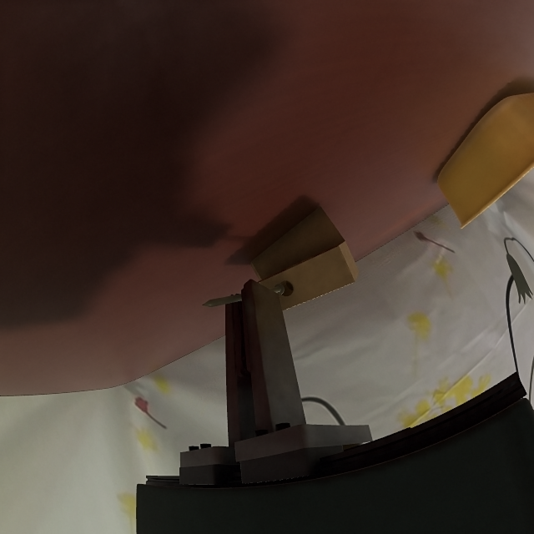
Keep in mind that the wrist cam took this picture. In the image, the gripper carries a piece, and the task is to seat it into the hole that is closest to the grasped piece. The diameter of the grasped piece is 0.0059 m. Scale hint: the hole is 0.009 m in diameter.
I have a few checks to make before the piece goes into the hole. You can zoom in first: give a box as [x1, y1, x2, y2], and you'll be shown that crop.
[230, 230, 330, 330]
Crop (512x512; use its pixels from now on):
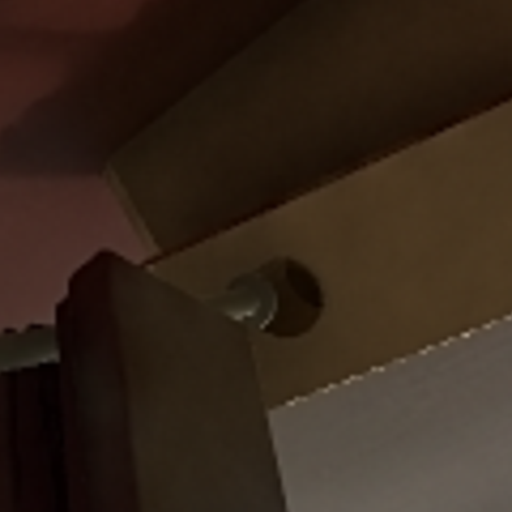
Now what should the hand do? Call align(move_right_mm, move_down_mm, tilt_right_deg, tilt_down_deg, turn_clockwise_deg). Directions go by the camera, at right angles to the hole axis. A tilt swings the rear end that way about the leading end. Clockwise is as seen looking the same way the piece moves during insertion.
align(2.8, 0.0, 8, 7, 0)
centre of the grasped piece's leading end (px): [252, 300]
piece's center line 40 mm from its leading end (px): [22, 349]
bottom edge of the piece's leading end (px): [250, 327]
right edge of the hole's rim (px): [323, 302]
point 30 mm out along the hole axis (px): [169, 380]
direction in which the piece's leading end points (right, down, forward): [0.53, -0.04, 0.85]
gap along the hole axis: 2.0 mm
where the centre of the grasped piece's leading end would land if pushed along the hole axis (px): [259, 295]
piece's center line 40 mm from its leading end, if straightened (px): [79, 419]
